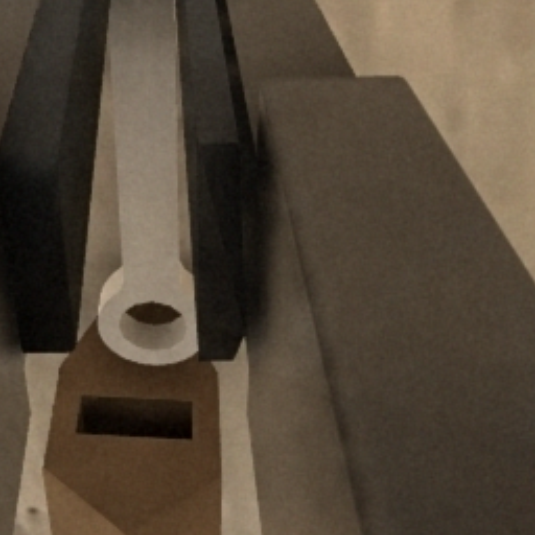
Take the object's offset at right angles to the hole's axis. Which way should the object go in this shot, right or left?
It should go left.

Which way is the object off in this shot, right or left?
It's off to the right.

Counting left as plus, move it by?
3.3 mm

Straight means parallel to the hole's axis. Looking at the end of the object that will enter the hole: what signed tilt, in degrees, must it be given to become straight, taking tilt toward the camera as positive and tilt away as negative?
-2°

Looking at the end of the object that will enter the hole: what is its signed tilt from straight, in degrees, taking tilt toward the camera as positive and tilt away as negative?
2°

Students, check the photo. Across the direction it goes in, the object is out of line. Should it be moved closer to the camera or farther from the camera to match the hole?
Closer

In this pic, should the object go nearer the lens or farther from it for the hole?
Nearer
